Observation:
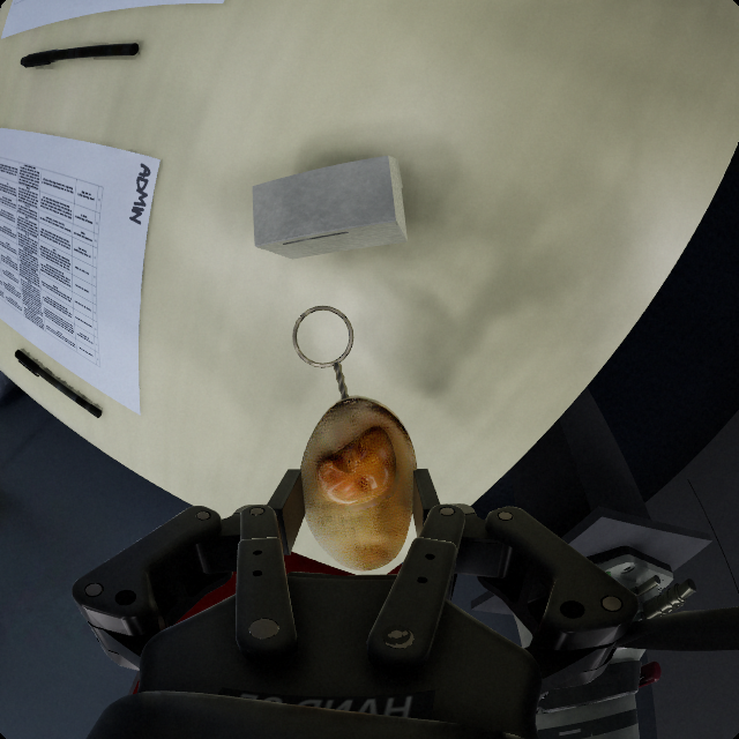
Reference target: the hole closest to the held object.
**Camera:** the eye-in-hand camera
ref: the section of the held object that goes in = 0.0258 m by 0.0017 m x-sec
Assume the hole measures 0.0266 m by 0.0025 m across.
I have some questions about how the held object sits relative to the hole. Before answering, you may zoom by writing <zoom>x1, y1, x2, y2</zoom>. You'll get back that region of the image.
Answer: <zoom>90, 120, 490, 520</zoom>
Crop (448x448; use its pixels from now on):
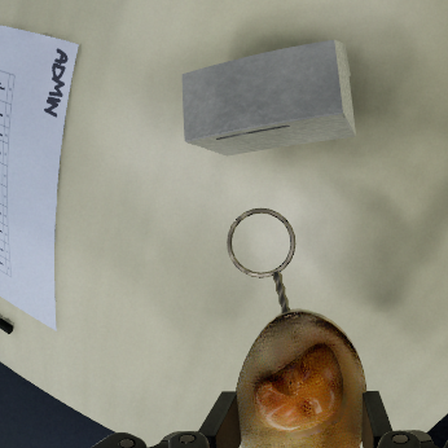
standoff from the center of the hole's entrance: 25.1 mm
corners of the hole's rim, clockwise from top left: (214, 138), (288, 124), (290, 126), (217, 139)
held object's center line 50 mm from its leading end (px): (270, 340)
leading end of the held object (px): (257, 208)
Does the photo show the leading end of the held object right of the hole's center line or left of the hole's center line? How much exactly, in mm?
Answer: left, 0.3 mm
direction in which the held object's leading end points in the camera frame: [-0.08, -0.99, -0.13]
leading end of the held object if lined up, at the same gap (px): (258, 205)
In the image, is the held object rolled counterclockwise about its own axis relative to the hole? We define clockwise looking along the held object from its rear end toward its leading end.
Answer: no
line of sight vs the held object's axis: 87°
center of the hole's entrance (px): (251, 132)
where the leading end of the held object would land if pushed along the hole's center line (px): (251, 142)
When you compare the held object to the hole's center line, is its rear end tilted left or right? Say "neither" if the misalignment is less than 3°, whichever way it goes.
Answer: neither
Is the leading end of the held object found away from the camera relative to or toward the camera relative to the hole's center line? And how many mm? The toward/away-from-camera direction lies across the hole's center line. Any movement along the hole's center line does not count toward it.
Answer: away, 14.8 mm
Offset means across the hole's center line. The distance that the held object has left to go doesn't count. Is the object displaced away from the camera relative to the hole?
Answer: Yes
